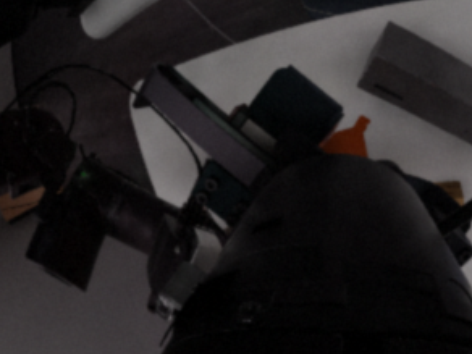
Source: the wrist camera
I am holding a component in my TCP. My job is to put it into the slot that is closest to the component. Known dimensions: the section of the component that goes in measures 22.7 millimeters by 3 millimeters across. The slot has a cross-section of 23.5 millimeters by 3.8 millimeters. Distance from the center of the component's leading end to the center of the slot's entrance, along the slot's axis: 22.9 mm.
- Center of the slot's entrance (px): (388, 92)
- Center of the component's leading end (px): (365, 118)
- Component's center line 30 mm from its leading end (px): (344, 151)
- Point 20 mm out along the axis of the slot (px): (381, 114)
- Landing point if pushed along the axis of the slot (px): (374, 93)
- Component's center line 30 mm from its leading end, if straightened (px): (352, 156)
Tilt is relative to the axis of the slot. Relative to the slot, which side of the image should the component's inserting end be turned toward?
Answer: Left
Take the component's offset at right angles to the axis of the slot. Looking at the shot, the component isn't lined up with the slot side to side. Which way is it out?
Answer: Left
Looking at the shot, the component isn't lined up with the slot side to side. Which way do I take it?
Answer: Right
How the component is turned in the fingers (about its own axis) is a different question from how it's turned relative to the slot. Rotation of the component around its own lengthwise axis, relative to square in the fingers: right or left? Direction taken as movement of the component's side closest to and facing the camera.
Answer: Left
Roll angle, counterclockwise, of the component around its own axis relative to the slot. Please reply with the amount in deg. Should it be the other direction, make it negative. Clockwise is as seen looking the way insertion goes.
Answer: 5
